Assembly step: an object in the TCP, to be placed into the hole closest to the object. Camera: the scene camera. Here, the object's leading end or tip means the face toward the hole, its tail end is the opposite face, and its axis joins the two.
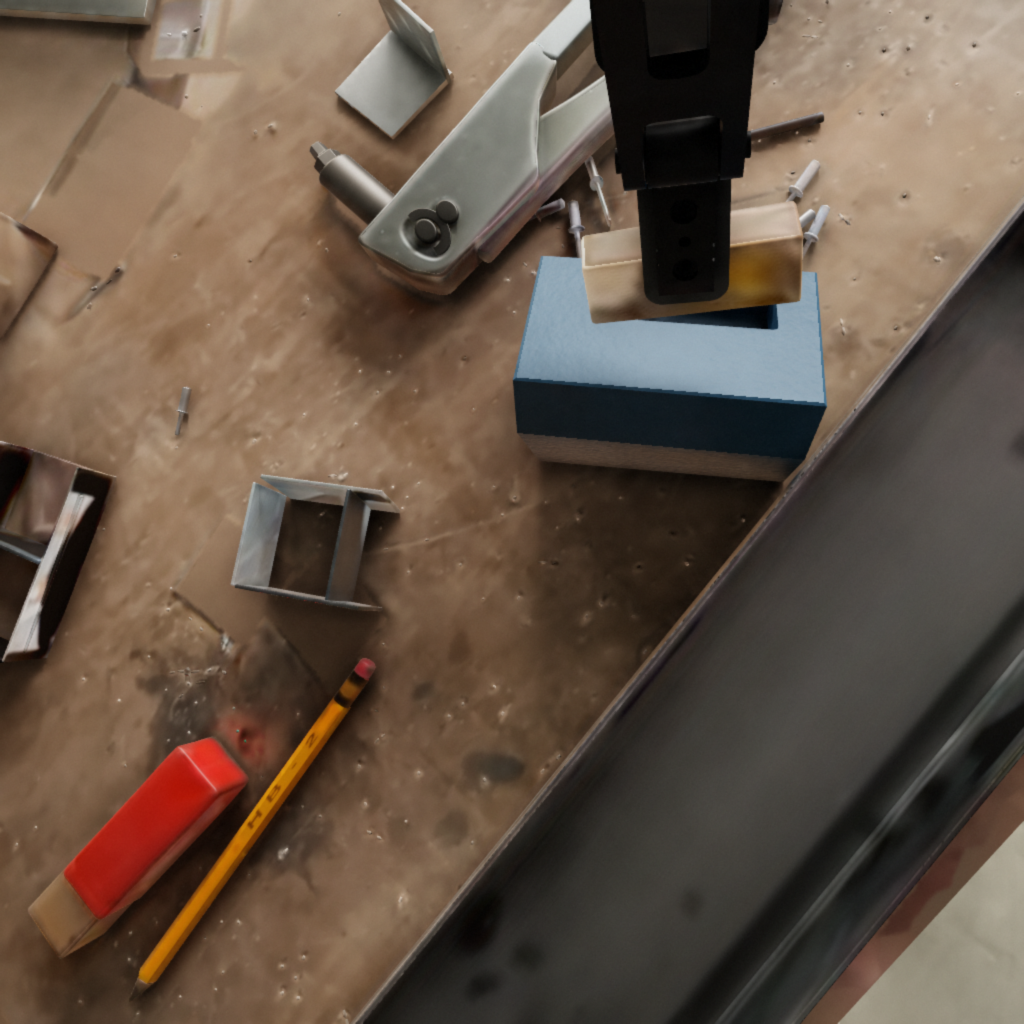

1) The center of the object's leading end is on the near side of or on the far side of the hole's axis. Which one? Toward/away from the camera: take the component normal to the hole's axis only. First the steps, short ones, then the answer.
Leading end at (690, 297), hole at (682, 302)
Gap along the axis ≈ 27.8 mm
Pushed straight in, it lands at (678, 366)
Its miss has a component of 63.9 px to the near side
Scale that way ≈ 2.12 px/mm
Offset = 63.9 / 2.12 = 30.1 mm
So: near side

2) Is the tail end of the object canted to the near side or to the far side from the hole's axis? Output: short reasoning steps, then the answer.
Leading end at (690, 297)
10 mm back along its center line: (688, 267)
If it were straight, that would be at (695, 269)
The difference has a component of 1.7 px to the far side
At about 2.34 px/mm, that's 1.7 / 2.34 = 0.7 mm
Its tail end leans asin(0.7 / 10) = 4° that way, so its leading end points to the near side
So: far side

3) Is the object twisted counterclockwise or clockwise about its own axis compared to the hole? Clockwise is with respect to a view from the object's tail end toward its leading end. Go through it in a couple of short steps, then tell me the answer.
Across its leading end, its midline runs from (590, 309) to (797, 284)
Matched to the hole, that would run from (590, 306) to (798, 287)
So it's rolled about 2° counterclockwise
So: counterclockwise
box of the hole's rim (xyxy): [588, 276, 778, 330]
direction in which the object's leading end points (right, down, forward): [0.24, 0.64, 0.73]
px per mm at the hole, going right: 3.0
